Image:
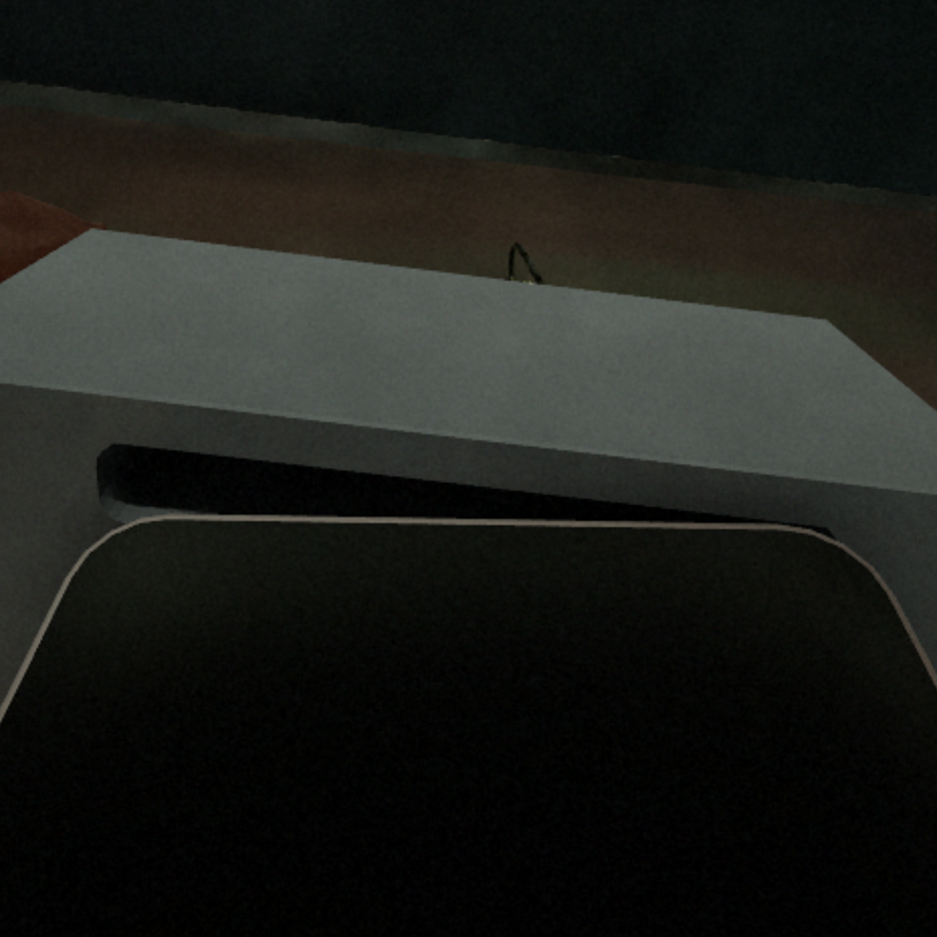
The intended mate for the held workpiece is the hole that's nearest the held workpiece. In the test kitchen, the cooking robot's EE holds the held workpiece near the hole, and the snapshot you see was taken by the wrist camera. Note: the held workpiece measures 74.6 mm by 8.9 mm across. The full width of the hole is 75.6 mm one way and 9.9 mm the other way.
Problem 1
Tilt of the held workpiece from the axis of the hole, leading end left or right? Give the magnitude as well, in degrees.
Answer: 1.0° right
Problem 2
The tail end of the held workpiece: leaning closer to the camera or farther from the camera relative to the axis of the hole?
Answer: Farther
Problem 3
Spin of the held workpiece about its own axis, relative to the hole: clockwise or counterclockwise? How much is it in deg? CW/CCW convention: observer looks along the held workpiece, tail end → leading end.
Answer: 7.8° counterclockwise
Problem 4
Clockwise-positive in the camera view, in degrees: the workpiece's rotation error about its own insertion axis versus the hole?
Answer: -7.8°
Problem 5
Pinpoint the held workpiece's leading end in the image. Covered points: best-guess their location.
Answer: (468, 535)
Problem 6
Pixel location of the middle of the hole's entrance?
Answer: (466, 525)
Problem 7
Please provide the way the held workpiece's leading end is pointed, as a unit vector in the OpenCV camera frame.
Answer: [0.04, -0.61, 0.79]
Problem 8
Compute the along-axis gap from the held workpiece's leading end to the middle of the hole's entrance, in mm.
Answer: 1.5
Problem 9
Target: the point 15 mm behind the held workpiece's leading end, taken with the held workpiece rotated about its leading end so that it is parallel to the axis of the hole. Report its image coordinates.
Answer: (471, 660)
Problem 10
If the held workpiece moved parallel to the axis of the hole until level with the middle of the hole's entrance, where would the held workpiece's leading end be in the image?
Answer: (467, 525)
